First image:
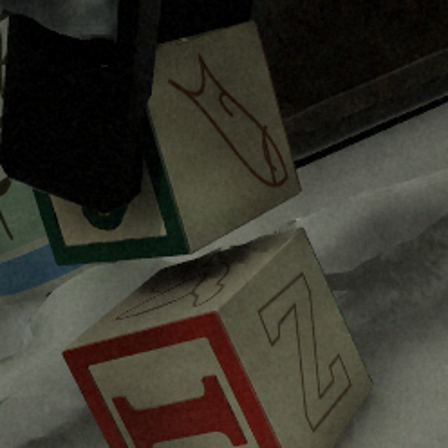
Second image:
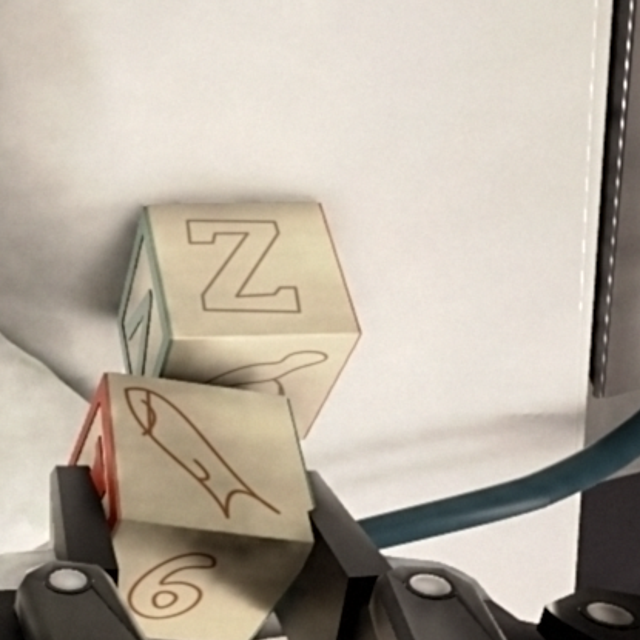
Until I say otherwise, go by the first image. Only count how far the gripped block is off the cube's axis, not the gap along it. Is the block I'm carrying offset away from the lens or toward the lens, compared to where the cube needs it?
It's offset away from the lens.
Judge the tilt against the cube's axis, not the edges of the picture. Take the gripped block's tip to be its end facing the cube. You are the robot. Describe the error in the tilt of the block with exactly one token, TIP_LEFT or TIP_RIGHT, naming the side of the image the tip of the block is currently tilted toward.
TIP_LEFT
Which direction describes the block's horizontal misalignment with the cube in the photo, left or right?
Right
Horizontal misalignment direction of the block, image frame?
right
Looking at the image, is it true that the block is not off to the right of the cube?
No
